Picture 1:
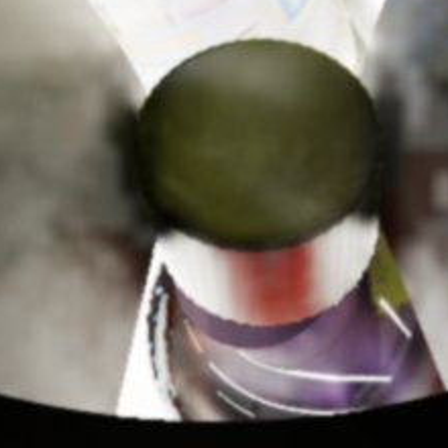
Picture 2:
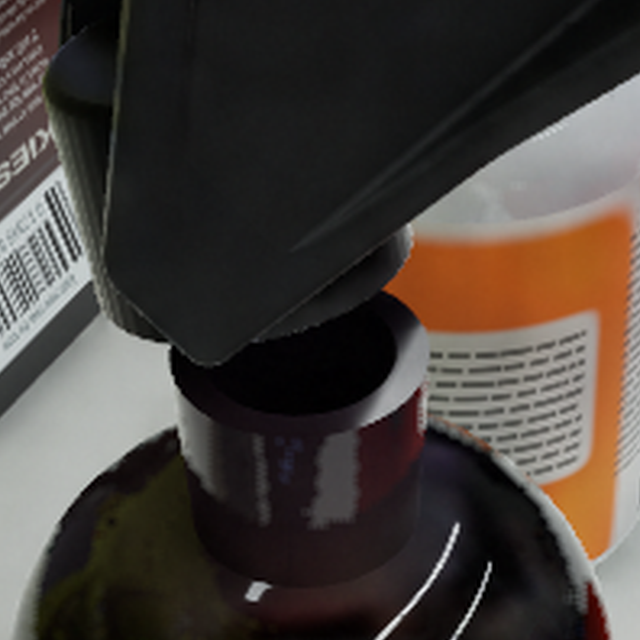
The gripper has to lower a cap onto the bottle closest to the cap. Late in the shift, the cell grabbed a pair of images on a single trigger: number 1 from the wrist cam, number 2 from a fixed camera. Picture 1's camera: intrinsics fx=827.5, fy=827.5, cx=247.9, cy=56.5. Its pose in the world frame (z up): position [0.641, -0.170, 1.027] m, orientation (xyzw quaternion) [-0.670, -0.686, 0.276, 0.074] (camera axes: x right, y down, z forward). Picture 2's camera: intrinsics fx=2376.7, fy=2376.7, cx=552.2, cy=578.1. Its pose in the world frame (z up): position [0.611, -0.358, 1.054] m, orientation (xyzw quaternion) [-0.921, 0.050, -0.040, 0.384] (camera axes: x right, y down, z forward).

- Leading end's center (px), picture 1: (266, 219)
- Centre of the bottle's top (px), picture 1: (254, 260)
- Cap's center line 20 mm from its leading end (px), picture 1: (257, 130)
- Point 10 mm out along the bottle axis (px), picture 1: (232, 237)
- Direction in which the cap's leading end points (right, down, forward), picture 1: [0.07, 0.62, 0.79]
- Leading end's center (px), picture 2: (256, 267)
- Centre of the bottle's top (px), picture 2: (300, 351)
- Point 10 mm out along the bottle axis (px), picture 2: (295, 256)
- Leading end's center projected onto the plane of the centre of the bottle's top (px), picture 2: (260, 330)
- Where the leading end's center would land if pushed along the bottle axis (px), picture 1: (279, 235)
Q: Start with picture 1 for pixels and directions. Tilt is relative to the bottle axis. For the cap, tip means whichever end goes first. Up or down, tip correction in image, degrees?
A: Up 8°
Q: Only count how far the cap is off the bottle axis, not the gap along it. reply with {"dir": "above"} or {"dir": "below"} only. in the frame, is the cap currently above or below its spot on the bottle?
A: {"dir": "above"}
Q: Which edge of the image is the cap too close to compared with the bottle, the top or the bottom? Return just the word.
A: top
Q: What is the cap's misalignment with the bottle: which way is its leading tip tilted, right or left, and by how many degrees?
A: Left, 12 degrees
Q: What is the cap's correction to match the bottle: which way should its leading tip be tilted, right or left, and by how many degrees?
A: Right, 12 degrees
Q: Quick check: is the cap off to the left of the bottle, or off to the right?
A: It's off to the right.
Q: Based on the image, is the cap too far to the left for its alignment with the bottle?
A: No
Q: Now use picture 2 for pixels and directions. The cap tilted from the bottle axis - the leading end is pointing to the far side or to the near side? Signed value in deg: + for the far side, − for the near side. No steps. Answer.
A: -11
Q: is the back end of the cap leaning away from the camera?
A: yes
